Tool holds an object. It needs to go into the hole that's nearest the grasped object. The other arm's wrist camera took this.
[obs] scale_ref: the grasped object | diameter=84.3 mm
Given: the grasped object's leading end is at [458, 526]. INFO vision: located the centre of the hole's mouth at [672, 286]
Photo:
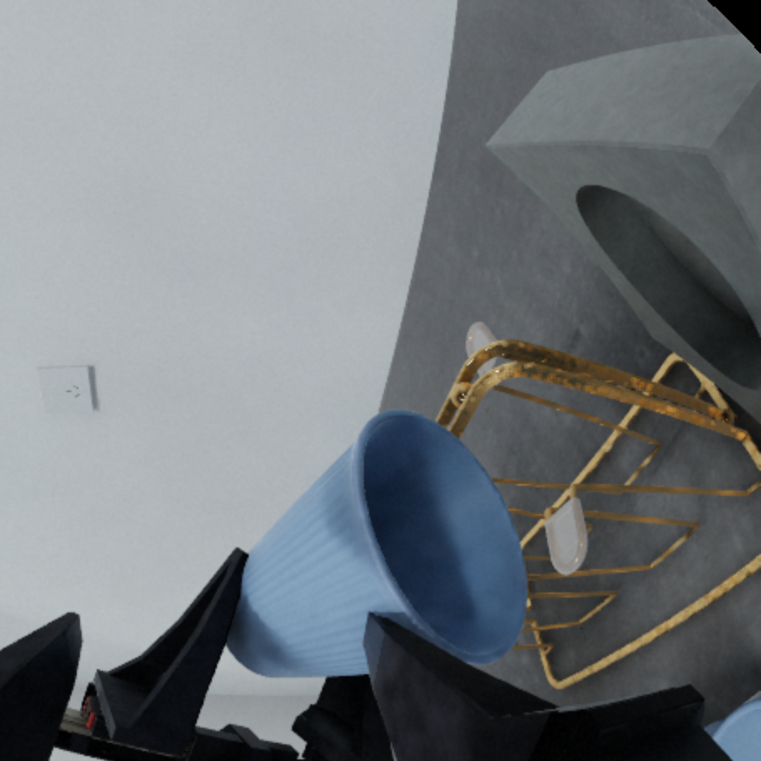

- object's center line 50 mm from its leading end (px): [352, 579]
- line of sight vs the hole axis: 72 degrees
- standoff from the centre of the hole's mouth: 109.8 mm
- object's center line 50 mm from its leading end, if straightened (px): [353, 612]
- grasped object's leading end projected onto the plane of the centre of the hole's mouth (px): [709, 271]
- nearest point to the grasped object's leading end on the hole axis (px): [471, 493]
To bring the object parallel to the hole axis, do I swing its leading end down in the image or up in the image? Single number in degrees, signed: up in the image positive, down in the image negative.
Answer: 11
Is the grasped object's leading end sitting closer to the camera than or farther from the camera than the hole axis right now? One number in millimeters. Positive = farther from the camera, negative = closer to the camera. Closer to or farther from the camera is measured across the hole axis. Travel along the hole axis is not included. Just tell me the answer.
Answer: -37.6
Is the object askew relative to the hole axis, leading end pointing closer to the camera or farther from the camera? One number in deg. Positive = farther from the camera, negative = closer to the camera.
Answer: -12
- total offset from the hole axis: 38.0 mm
